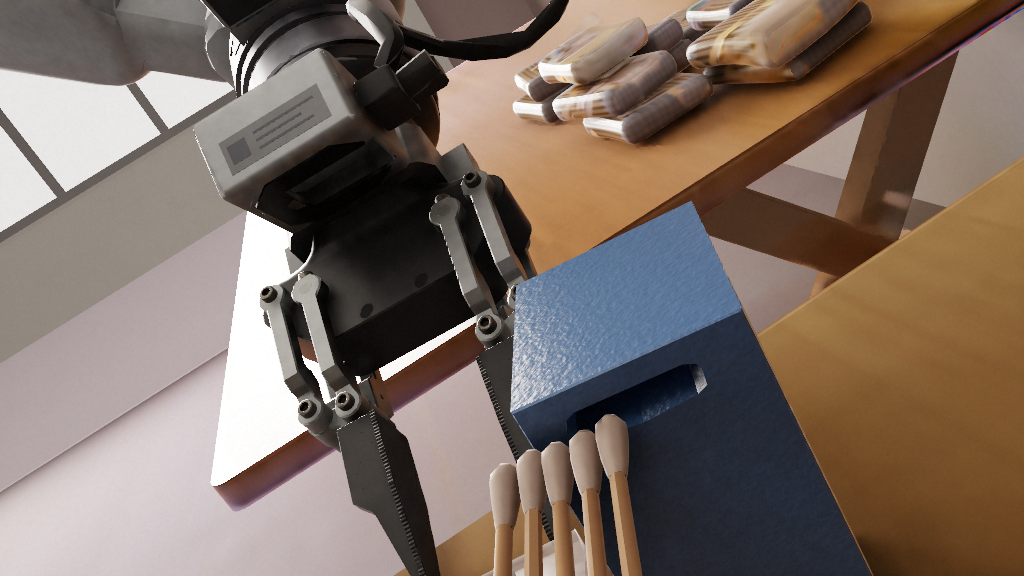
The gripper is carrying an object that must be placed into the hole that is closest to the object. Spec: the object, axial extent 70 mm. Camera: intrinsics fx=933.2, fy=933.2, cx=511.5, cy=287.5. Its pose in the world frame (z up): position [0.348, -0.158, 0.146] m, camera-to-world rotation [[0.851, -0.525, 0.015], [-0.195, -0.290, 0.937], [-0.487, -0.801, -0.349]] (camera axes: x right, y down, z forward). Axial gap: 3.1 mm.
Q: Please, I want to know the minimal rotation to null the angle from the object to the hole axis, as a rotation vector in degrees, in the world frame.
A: [0, 0, 0]
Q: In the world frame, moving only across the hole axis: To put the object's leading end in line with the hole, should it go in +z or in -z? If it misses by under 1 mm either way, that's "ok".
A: -z
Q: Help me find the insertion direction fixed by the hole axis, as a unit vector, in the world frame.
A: [0.25, 0.97, 0.00]
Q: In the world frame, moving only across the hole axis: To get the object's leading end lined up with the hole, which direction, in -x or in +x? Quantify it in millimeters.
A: 11 mm +x
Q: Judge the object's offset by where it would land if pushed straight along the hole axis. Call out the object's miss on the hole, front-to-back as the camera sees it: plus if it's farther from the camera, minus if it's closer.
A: +3 mm
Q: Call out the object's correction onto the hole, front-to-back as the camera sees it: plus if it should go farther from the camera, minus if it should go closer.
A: -3 mm
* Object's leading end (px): (559, 444)
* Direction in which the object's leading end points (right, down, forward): [0.02, -0.41, 0.91]
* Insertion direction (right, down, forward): [0.02, -0.41, 0.91]
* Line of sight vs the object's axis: 34 degrees
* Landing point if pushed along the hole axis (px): (559, 432)
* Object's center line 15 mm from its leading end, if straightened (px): (562, 510)
